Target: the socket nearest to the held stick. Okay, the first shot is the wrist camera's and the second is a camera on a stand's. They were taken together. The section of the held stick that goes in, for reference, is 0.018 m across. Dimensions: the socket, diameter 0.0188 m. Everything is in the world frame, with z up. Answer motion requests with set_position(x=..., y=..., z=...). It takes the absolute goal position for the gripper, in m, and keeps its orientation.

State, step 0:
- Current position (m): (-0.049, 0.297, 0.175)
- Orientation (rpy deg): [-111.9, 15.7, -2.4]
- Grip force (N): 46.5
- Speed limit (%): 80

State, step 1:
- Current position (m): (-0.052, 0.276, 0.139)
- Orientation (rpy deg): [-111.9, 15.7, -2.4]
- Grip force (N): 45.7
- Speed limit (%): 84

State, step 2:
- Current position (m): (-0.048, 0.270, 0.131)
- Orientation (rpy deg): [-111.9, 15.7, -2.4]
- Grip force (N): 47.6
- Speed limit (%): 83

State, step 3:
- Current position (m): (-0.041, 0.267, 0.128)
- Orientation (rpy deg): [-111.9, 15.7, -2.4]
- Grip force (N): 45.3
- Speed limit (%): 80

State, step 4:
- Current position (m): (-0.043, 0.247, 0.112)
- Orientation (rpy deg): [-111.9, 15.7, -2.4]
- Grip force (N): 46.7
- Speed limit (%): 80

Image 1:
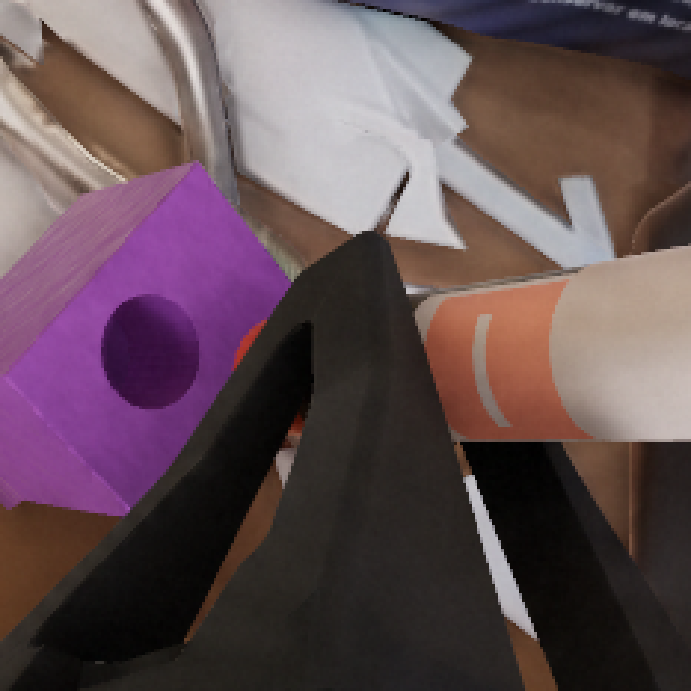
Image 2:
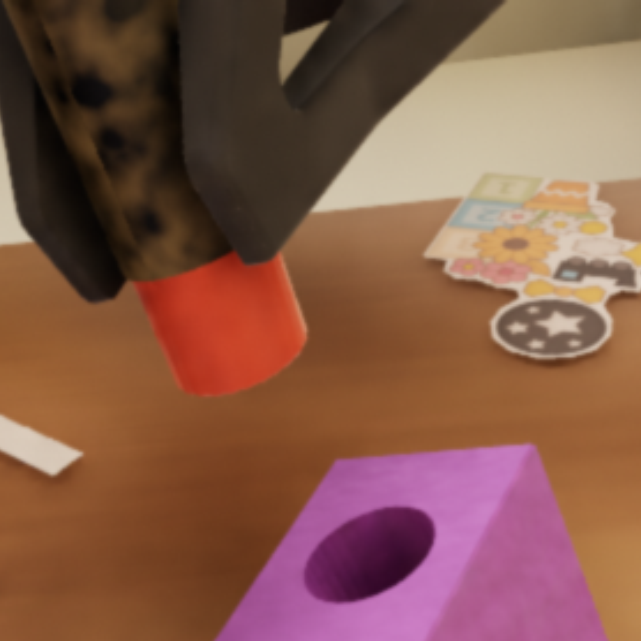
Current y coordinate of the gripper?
0.247 m

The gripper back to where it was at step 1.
set_position(x=-0.052, y=0.276, z=0.139)

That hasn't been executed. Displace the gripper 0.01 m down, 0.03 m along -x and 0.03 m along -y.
set_position(x=-0.073, y=0.217, z=0.102)
